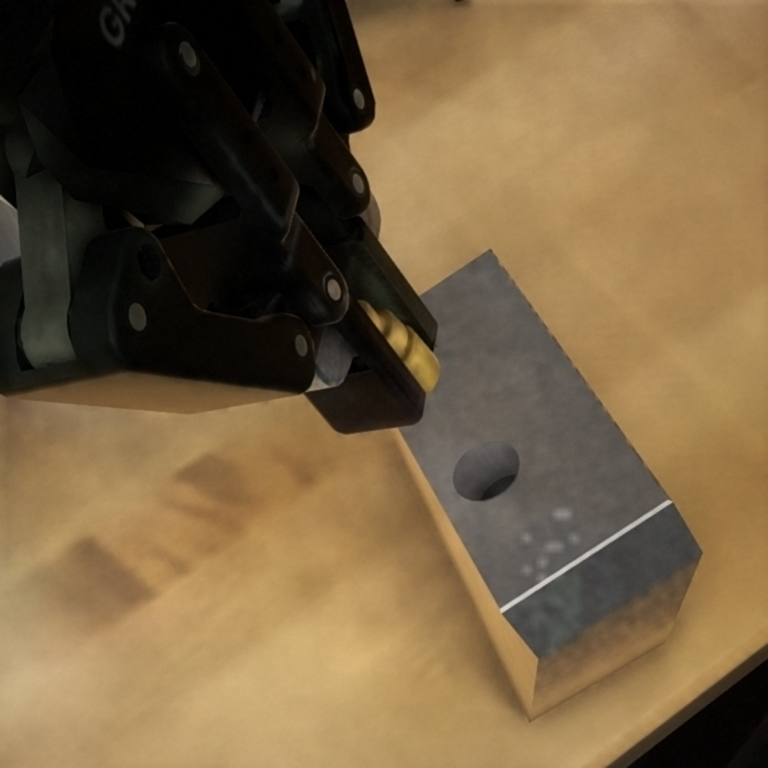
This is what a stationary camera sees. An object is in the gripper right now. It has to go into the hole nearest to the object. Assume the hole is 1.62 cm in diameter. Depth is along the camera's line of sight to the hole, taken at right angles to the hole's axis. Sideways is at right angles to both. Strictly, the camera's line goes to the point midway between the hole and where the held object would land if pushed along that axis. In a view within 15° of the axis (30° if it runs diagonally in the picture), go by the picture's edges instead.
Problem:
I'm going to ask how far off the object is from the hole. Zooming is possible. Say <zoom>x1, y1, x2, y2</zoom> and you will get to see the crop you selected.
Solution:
<zoom>320, 270, 570, 520</zoom>
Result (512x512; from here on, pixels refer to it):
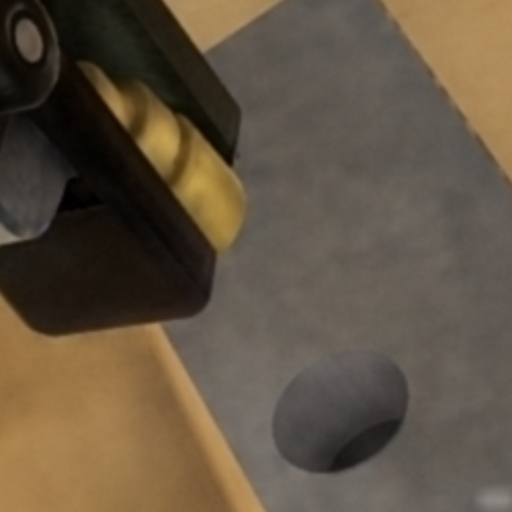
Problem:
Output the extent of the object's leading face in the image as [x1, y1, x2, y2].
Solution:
[116, 166, 248, 288]
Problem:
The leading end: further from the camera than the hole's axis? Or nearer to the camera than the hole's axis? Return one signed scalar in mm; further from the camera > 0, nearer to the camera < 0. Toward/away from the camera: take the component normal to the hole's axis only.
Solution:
+4.0
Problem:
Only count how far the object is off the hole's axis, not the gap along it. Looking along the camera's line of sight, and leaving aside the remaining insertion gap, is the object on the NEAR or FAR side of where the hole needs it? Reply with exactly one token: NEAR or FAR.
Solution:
FAR
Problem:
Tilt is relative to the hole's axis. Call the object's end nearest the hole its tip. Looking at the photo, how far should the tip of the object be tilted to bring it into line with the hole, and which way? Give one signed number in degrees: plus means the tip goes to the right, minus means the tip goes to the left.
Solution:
-3.0°
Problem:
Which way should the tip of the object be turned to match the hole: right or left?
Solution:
Left
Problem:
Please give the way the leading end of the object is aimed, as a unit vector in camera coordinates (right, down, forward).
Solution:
[0.49, 0.55, 0.67]
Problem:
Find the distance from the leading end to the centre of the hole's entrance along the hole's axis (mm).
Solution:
33.6 mm
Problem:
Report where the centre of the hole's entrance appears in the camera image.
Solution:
(339, 410)
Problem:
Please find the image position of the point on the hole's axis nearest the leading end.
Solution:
(213, 238)
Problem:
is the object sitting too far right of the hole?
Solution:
no
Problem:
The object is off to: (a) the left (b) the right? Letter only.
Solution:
a
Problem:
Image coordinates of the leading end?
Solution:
(181, 227)
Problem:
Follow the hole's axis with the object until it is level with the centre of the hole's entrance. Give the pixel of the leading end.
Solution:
(308, 399)
